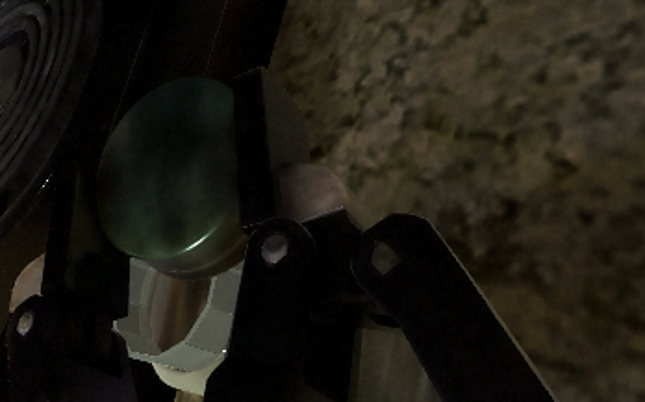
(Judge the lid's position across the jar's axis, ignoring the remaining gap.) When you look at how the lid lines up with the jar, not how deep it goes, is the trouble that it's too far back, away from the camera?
No
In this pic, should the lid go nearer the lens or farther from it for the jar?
Farther
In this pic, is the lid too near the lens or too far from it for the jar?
Too near
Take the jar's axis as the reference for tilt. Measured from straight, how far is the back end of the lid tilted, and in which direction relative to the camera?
11°, toward the camera
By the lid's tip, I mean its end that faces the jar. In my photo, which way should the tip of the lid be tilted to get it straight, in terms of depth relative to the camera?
Toward the camera
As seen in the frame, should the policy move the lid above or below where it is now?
Below
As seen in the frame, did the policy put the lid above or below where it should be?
Above
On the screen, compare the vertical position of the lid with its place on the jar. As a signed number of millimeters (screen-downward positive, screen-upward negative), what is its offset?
-25.0 mm
